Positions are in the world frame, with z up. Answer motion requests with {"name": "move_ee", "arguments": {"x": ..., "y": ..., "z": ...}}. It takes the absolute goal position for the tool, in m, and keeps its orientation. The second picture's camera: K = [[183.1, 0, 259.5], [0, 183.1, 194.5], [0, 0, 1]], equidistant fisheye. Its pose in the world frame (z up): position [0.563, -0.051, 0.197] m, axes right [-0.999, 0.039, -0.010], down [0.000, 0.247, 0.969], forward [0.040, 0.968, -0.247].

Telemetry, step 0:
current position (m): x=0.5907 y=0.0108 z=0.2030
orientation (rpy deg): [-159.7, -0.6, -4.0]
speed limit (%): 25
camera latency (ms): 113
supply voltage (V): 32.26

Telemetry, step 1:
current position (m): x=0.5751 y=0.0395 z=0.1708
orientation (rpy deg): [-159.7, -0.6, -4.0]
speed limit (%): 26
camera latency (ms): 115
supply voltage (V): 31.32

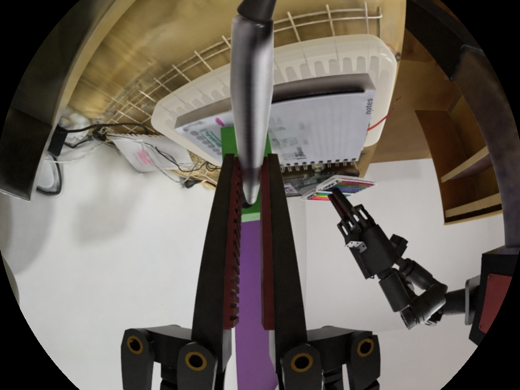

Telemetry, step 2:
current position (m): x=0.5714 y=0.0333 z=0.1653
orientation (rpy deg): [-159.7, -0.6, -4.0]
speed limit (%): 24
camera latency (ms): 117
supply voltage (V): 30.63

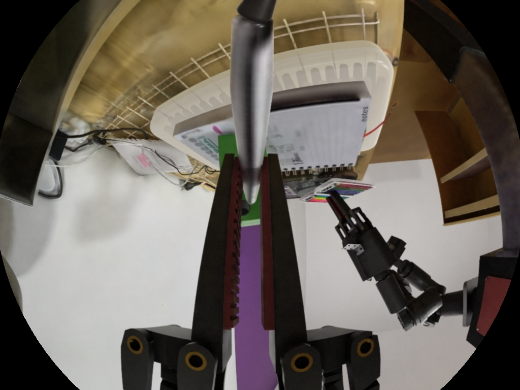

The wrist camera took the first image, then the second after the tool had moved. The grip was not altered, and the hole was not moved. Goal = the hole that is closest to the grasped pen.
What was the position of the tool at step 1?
x=0.5751 y=0.0395 z=0.1708
